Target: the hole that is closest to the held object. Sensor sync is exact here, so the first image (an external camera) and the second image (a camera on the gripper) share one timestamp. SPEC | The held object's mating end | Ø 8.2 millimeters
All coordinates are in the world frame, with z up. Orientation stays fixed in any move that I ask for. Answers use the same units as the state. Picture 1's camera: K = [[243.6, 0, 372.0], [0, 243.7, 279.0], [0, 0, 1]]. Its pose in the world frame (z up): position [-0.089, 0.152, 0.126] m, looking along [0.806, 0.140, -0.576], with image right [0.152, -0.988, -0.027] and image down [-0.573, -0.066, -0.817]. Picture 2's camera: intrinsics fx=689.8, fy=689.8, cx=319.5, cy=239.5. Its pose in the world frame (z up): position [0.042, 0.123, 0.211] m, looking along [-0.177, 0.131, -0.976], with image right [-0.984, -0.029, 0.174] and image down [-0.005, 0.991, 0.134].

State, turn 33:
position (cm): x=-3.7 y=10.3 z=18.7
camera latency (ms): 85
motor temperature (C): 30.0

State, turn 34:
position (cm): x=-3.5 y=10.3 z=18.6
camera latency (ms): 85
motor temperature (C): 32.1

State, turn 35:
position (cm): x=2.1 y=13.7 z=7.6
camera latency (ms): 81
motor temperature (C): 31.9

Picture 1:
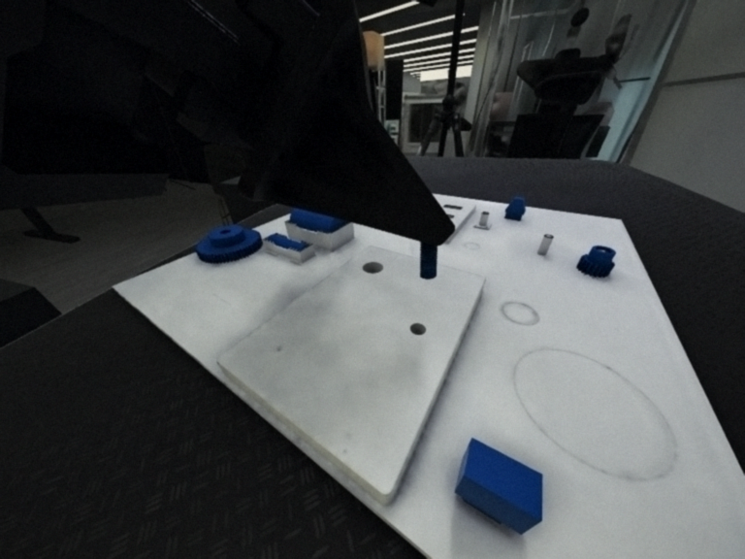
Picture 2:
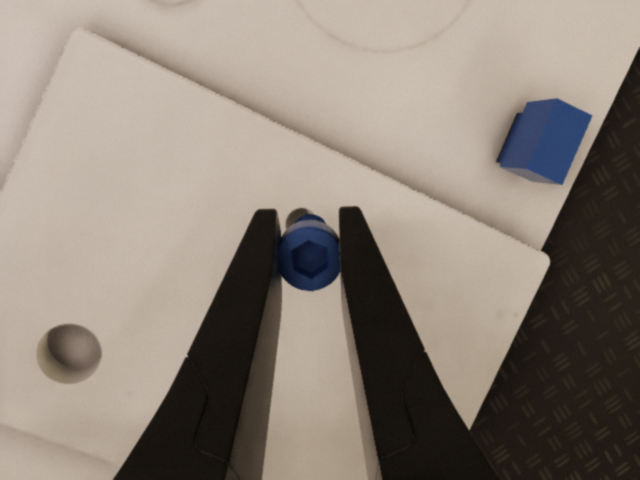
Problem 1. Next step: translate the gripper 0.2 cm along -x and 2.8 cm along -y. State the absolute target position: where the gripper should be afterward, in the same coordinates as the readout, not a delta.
x=1.9 y=10.9 z=7.6
